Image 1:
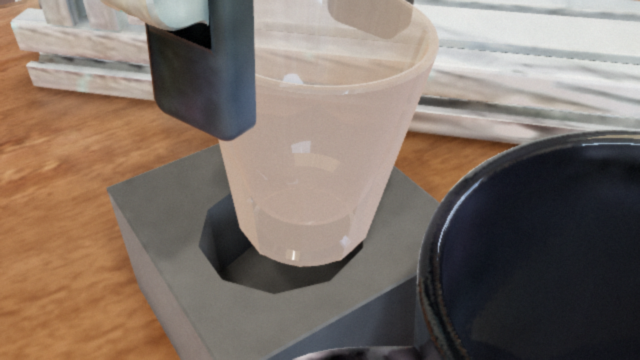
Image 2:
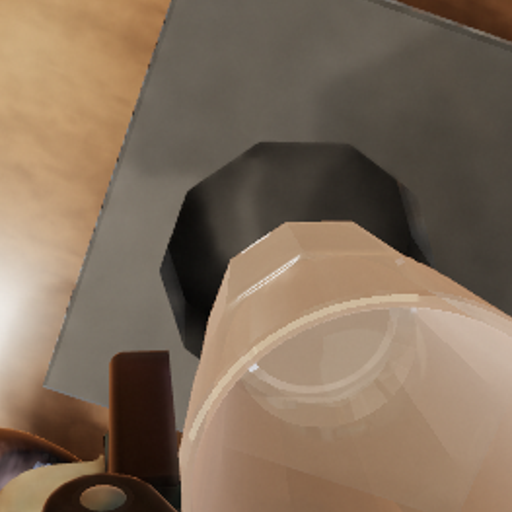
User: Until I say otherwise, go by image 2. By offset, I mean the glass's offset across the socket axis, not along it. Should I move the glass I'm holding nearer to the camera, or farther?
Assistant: I should move it nearer.

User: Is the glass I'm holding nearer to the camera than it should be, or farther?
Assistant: It's farther than it should be.

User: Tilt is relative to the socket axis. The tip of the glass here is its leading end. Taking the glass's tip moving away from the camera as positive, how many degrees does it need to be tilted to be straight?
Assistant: 5°

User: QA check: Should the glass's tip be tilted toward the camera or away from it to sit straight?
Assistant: The tip should be tilted 5° away from the camera.

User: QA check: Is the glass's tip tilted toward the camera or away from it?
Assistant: The tip is tilted 5° toward the camera.

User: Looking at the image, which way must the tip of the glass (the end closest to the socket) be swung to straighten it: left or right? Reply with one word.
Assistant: right

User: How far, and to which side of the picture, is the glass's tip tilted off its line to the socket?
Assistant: 3° to the left
